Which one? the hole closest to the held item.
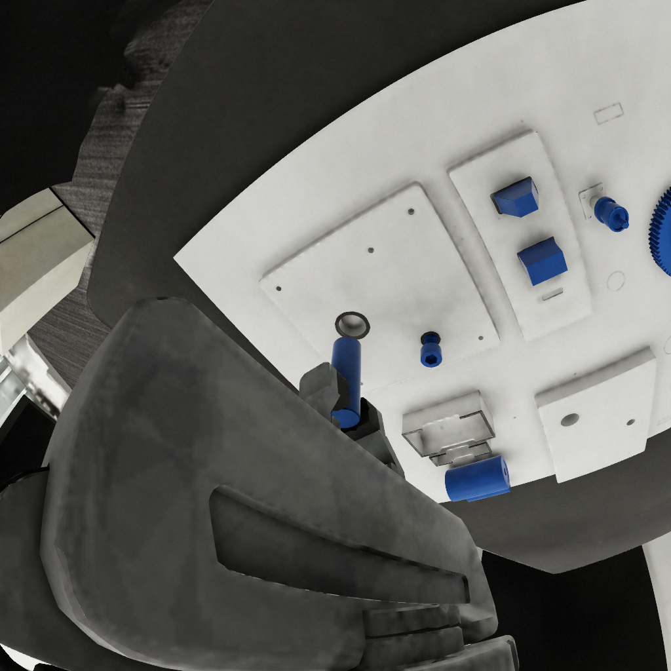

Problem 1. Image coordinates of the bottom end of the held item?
(347, 346)
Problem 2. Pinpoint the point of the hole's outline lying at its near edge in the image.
(354, 315)
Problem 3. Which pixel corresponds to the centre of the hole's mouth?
(352, 326)
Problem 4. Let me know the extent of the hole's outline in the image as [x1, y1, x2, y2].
[338, 314, 366, 337]
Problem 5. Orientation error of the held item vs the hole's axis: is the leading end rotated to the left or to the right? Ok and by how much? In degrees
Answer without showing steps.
7° left
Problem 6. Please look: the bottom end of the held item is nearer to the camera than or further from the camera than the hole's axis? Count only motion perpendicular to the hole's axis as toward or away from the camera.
nearer
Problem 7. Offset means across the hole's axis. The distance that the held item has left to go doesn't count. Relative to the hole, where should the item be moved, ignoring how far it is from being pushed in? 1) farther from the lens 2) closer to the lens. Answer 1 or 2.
1
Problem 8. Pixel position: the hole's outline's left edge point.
(338, 323)
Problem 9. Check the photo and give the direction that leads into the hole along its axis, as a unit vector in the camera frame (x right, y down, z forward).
[0.18, -0.62, 0.76]
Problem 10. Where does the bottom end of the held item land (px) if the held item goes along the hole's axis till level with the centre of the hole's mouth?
(352, 323)
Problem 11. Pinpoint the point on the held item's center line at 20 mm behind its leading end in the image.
(346, 372)
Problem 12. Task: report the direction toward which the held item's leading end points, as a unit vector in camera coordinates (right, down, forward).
[0.06, -0.64, 0.77]
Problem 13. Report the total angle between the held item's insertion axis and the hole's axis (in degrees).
7
